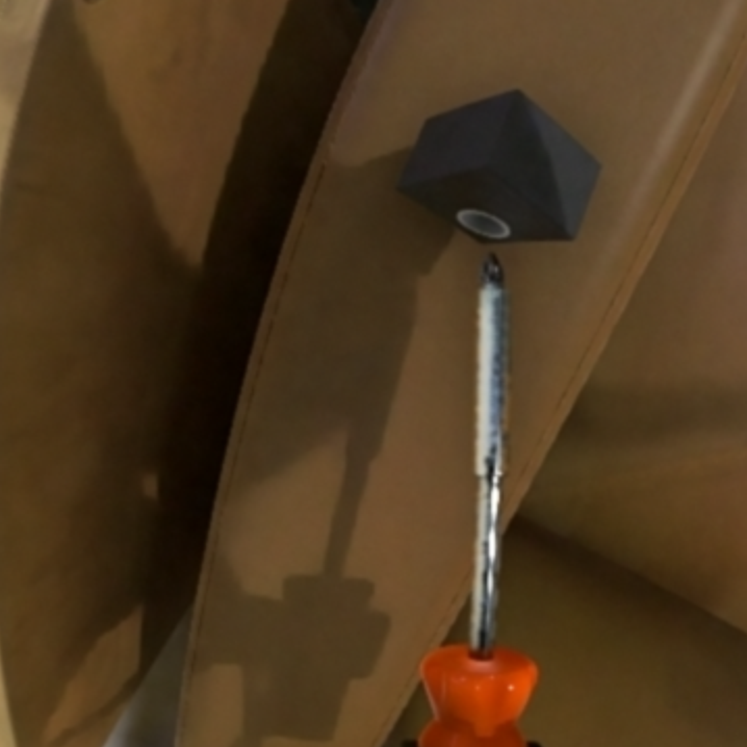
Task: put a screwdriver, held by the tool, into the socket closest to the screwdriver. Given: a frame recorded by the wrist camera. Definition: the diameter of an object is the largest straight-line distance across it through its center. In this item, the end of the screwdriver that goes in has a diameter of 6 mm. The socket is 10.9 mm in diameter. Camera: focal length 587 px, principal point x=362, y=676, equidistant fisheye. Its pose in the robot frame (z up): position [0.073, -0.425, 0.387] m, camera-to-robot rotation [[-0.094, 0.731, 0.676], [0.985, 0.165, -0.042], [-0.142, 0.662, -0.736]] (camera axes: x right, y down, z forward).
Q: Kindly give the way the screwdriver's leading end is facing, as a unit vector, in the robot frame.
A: [-0.91, -0.13, -0.38]

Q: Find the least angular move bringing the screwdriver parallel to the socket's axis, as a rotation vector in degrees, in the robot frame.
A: [7, 2, -18]

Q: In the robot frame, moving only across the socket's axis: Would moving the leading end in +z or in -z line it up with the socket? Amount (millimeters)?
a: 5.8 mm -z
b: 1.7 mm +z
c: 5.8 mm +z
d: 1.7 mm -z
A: c

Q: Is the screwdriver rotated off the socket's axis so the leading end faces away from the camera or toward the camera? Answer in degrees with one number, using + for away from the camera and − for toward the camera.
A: 2.4

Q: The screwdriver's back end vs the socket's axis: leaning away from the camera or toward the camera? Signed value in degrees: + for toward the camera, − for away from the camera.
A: 2.4

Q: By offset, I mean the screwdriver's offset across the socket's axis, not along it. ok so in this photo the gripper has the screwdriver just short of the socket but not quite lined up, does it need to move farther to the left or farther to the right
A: farther to the left

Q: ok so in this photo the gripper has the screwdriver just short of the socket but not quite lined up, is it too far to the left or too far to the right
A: too far to the right

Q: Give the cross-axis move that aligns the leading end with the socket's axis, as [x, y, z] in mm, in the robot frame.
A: [-3.1, -4.0, 5.8]

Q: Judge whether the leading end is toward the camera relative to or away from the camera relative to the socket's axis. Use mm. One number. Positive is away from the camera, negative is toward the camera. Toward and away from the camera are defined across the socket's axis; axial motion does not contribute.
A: 6.4

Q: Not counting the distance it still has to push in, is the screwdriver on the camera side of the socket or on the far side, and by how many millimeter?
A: On the far side, 6.4 mm.

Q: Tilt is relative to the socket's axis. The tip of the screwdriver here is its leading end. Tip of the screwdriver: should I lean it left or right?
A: Right.

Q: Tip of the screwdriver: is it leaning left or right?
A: Left.
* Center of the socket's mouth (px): x=483, y=224
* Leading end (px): x=491, y=252
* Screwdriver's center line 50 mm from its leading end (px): x=491, y=444
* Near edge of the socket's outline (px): x=486, y=215
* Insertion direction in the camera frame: [0.33, -0.87, -0.37]
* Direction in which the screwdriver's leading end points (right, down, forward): [0.01, -0.94, -0.33]
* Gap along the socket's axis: 4.1 mm
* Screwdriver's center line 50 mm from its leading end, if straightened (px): x=423, y=430
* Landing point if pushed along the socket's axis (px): x=496, y=239
